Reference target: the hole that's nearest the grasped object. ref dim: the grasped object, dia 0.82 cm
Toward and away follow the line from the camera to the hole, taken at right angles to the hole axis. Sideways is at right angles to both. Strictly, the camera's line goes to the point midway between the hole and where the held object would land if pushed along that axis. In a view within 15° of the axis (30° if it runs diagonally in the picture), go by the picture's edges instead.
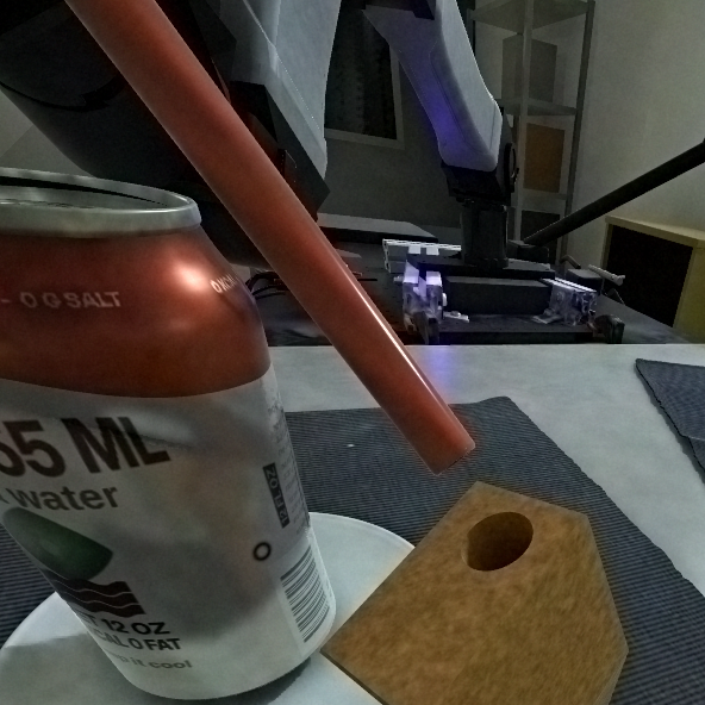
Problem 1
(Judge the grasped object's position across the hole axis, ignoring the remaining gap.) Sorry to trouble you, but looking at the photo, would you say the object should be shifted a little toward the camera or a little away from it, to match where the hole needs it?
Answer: toward
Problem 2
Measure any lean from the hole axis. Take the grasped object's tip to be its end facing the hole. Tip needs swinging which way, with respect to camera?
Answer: Away from the camera.
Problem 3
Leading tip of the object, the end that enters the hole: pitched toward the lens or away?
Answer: Toward the lens
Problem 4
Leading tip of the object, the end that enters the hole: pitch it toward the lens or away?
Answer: Away
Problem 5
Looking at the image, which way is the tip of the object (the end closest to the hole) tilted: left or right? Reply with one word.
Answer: right
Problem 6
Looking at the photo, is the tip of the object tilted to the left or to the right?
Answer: To the right.
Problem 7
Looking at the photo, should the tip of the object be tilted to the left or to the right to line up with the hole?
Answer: To the left.
